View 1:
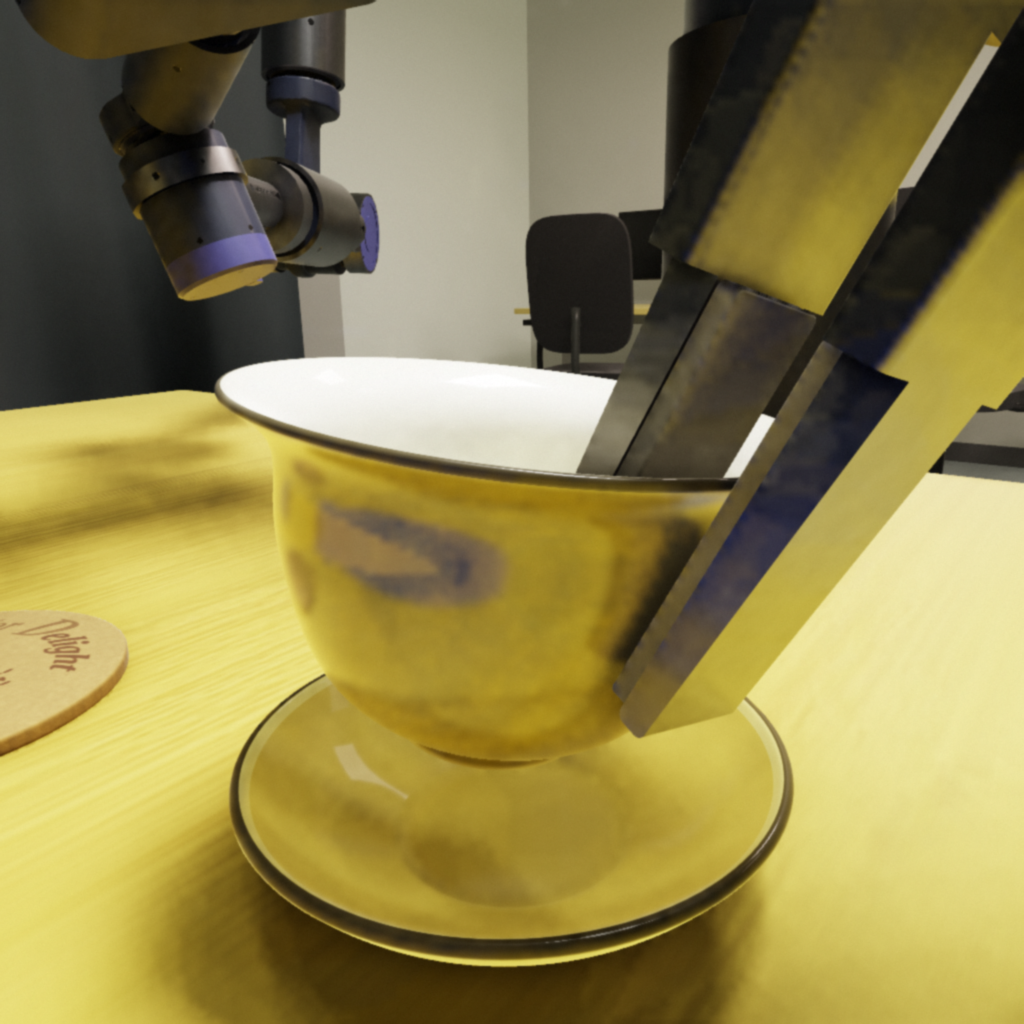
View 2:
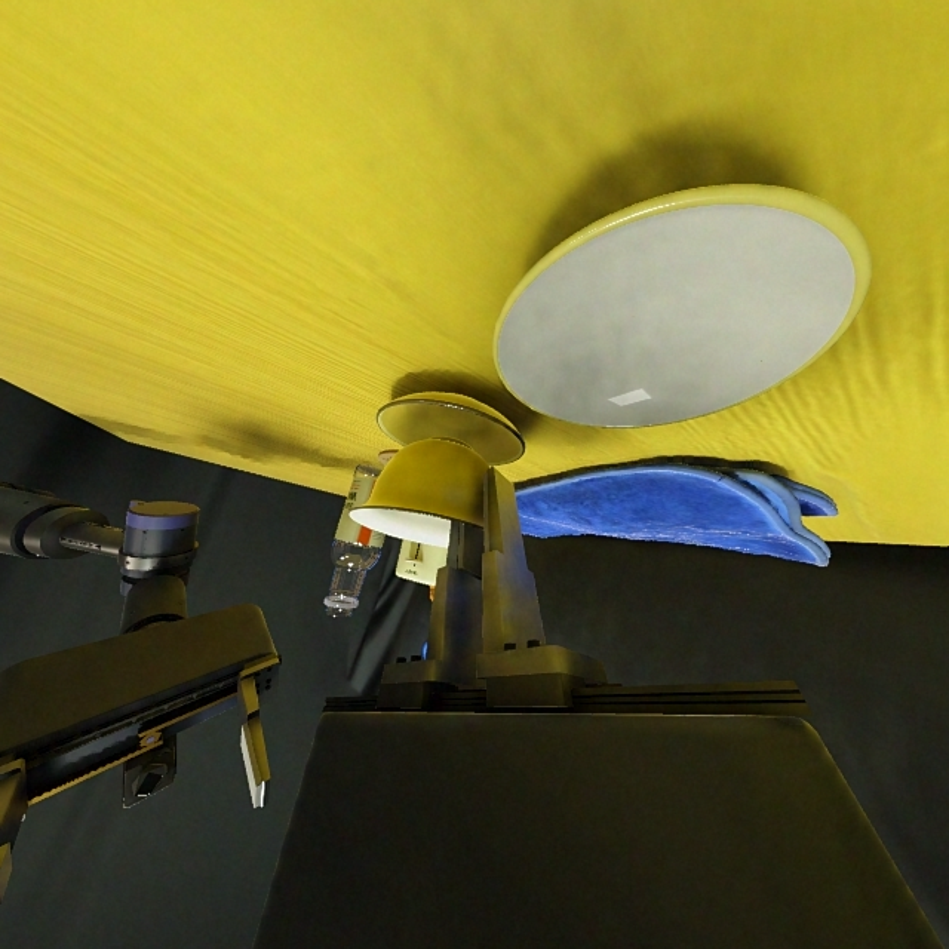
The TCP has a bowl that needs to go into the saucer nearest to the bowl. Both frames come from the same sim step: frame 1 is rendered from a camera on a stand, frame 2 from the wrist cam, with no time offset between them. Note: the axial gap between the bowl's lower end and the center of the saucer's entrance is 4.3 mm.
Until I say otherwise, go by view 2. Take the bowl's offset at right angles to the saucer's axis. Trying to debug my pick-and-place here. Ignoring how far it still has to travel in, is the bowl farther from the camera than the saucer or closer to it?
Farther

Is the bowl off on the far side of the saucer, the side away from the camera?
Yes

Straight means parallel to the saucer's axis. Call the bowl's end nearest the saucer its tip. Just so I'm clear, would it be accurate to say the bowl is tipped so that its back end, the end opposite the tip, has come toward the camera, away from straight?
Yes

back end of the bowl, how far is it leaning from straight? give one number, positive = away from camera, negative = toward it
-8°
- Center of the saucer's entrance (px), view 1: (509, 737)
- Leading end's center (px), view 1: (488, 714)
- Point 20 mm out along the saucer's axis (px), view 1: (507, 633)
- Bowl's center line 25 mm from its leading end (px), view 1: (503, 582)
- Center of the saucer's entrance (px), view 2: (451, 441)
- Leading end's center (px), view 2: (449, 449)
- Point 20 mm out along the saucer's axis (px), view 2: (444, 470)
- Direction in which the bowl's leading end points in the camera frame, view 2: [0.17, -0.91, 0.39]
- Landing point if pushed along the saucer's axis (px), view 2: (450, 443)
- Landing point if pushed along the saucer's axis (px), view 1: (488, 736)
